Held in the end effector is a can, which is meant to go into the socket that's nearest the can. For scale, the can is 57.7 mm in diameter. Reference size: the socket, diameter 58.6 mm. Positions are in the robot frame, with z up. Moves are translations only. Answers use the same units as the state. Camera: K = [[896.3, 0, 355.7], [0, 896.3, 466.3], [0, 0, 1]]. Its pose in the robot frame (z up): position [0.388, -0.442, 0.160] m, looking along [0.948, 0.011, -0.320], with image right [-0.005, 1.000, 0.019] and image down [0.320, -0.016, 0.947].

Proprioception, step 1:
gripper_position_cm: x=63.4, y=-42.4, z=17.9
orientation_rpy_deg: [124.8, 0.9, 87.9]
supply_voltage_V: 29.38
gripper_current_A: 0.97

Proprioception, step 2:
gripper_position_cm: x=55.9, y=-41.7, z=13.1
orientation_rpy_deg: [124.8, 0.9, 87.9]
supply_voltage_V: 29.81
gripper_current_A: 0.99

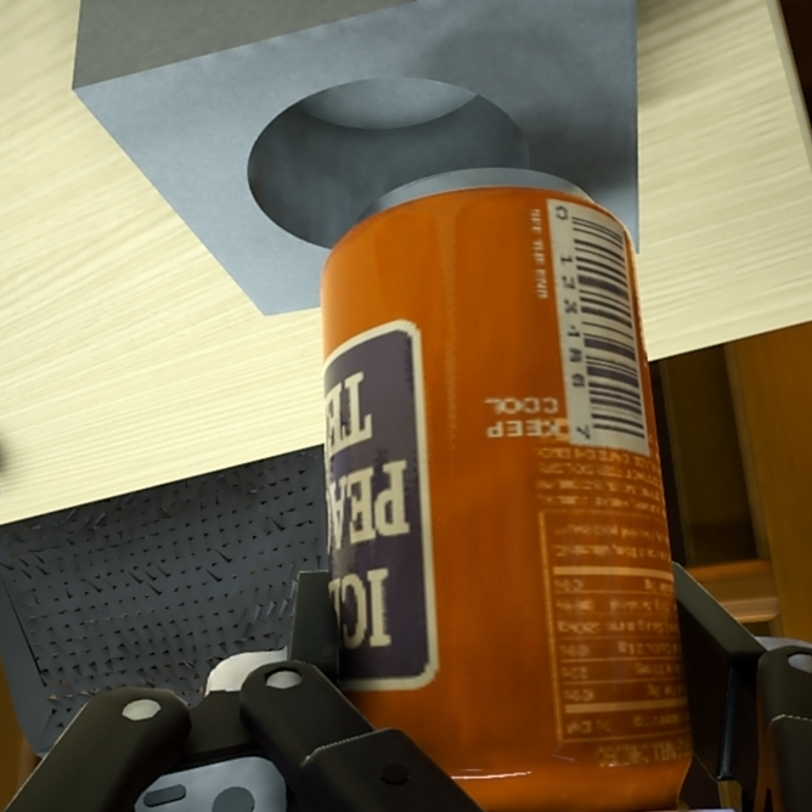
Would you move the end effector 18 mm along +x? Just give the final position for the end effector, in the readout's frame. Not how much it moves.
x=57.7, y=-41.7, z=13.1
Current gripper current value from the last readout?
0.99 A
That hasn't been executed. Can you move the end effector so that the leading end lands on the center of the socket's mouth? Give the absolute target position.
x=57.1, y=-43.2, z=11.0
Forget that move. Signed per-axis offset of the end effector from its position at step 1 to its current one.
x=-7.5, y=0.7, z=-4.8
